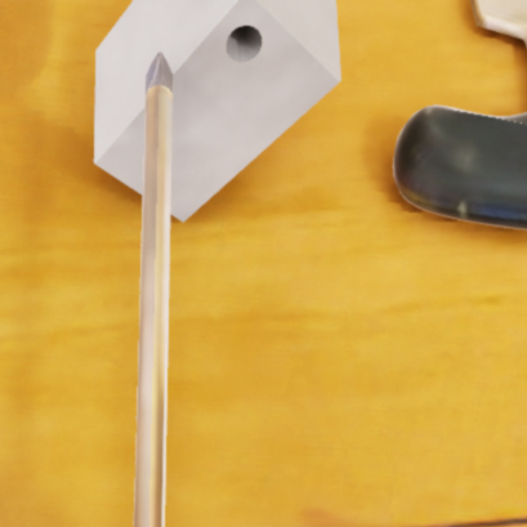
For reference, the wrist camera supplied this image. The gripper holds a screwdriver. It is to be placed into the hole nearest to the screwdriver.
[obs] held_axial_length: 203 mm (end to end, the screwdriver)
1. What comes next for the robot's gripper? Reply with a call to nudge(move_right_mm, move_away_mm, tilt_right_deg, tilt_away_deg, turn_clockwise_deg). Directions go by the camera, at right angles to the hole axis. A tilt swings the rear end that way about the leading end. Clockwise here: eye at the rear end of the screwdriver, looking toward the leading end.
nudge(15.3, 1.9, 1, 0, 0)
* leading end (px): (160, 53)
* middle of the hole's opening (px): (243, 44)
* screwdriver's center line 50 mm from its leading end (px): (154, 294)
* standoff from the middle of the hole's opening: 2.4 mm
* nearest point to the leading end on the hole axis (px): (244, 55)
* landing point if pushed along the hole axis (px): (159, 42)
